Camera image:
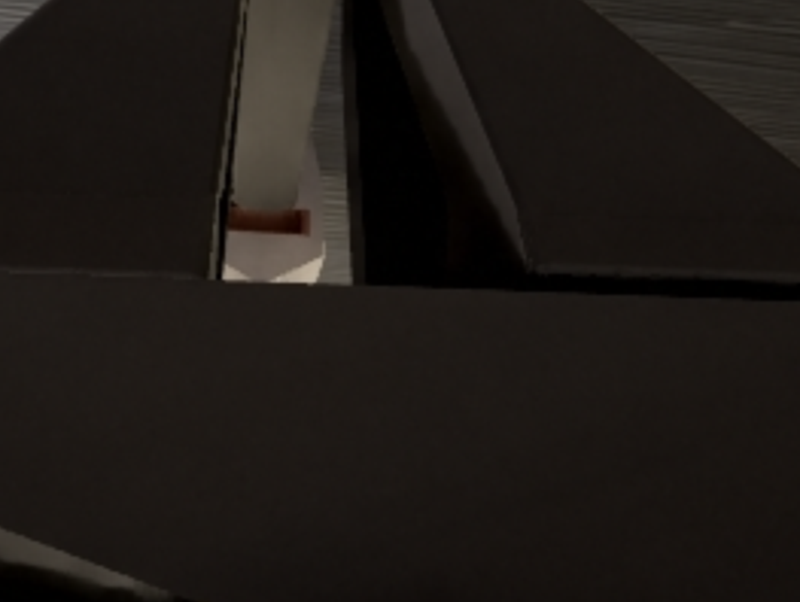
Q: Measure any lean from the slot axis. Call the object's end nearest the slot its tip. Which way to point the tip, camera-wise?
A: Away from the camera.
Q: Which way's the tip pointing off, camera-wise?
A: Toward the camera.
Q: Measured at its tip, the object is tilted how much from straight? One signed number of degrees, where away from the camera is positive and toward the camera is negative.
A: -8°
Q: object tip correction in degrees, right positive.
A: -5
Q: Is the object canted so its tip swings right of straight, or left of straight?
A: Right
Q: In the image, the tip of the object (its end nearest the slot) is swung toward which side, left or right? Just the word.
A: right
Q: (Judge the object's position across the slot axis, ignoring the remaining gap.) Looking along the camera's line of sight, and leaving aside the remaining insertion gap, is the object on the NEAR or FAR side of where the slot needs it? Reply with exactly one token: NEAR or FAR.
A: FAR
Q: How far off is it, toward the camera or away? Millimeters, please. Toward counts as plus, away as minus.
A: -1.7 mm
